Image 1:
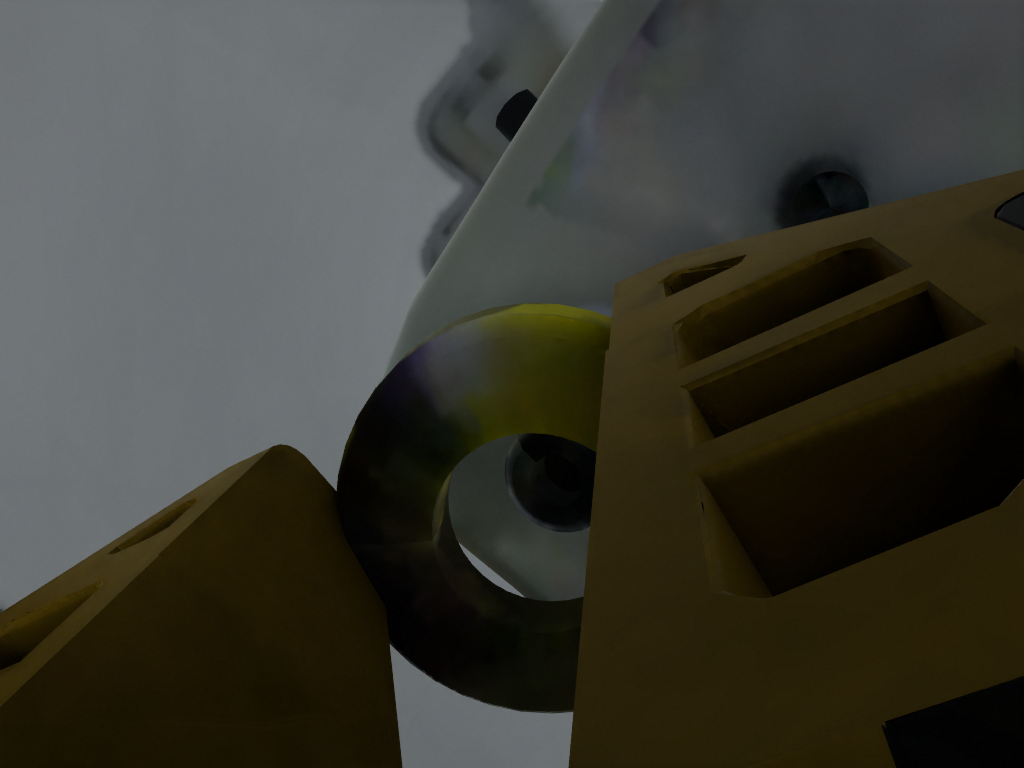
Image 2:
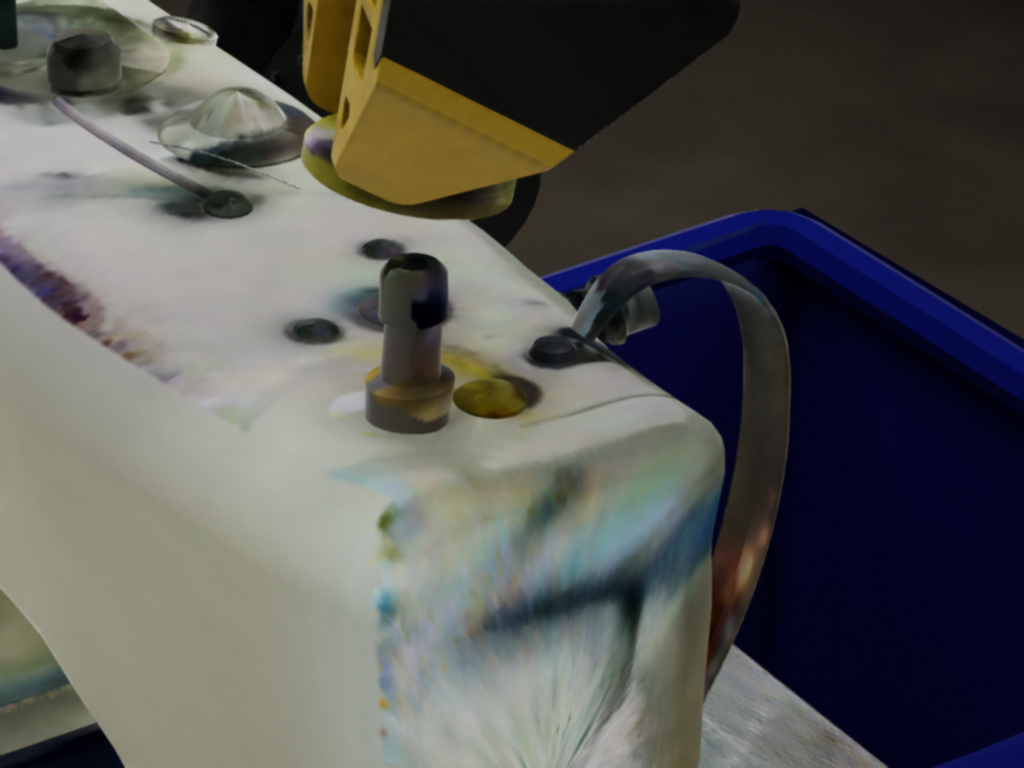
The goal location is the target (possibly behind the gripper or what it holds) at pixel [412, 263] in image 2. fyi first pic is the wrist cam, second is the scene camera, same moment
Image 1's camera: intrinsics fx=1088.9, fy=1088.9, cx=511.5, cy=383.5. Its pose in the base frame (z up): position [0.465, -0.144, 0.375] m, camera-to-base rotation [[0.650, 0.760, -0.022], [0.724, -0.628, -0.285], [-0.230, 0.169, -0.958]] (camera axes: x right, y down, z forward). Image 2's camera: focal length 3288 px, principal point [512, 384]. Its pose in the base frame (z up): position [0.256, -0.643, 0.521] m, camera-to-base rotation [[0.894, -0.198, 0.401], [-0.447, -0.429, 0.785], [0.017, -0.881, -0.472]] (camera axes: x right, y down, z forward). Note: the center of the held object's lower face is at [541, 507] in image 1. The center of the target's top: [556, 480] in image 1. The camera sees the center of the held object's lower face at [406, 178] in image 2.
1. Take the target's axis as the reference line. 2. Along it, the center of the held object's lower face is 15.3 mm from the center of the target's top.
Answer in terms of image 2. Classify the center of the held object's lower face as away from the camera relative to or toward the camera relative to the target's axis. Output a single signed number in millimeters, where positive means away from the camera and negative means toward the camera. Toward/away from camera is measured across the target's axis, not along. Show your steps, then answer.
Image 2: leading end at [406, 178], target at [412, 263]
Image 1: leading end at [541, 507], target at [556, 480]
Let g be the gap along the axis, d the offset away from image 2's camera, and s the offset to the right in image 2
s ≈ -1.1 mm
In image 2 it looks 14.6 mm out along the axis: 0.9 g + 0.44 d = 14.6
In image 1 it looks 2.7 mm out along the axis: 0.32 g - 0.75 d + 0.58 s = 2.7
Solving: g = 15.2 mm, d = 2.0 mm
Answer: 2.0
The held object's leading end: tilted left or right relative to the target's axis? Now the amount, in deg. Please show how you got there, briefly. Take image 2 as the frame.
Leading end at [406, 178]
10 mm back along its center line: [417, 125]
If it were straight, that would be at [406, 125]
The difference has a component of 10.2 px right
At about 5.87 px/mm, that's 10.2 / 5.87 = 1.7 mm
Its back end leans asin(1.7 / 10) = 10° that way, so its leading end points left
Answer: Left, 10°
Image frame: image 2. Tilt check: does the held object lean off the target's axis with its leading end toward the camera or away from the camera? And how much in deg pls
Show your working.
Leading end at [406, 178]
10 mm back along its center line: [417, 125]
If it were straight, that would be at [406, 125]
The difference has a component of 0.9 px away from the camera
At about 2.36 px/mm, that's 0.9 / 2.36 = 0.4 mm
Its back end leans asin(0.4 / 10) = 2° that way, so its leading end points toward the camera
Answer: Toward, 2°
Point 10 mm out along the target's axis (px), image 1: [536, 507]
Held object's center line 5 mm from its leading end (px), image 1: [534, 533]
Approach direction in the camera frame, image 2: [-0.02, 0.88, 0.47]
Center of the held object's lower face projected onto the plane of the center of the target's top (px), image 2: [406, 258]
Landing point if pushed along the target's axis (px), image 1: [572, 465]
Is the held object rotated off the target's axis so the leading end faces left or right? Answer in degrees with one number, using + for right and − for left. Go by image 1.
-5
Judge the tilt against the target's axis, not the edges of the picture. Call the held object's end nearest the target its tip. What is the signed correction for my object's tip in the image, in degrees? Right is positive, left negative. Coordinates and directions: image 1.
5°
